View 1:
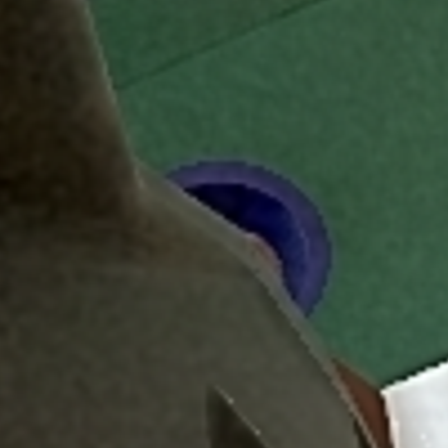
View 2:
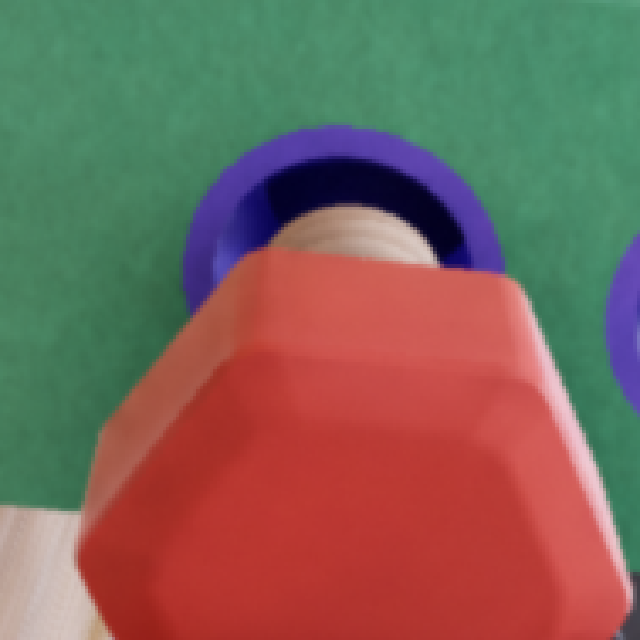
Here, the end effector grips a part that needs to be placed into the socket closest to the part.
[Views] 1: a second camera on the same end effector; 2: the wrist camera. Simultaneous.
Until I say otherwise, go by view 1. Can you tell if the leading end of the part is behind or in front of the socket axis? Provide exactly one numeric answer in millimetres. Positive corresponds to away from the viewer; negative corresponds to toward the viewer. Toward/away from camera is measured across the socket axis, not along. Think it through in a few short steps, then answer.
View 1: leading end at (212, 277), socket at (214, 267)
View 2: leading end at (347, 289), socket at (343, 280)
Let g be the gap along the axis, d the offset away from view 1's camera, and s the offset to the right in view 1
s ≈ -0.4 mm
In view 1 it looks 0.8 mm out along the axis: 0.52 g + 0.85 d = 0.8
In view 2 it looks 0.5 mm out along the axis: 0.39 g - 0.92 d + 0.01 s = 0.5
Solving: g = 1.4 mm, d = 0.1 mm
So: 0.1
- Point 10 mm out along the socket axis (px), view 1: (230, 329)
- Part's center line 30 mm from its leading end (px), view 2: (356, 543)
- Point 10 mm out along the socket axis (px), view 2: (324, 344)
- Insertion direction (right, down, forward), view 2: [0.05, -0.30, 0.95]
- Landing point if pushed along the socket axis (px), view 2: (349, 280)
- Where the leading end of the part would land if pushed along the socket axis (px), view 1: (210, 269)
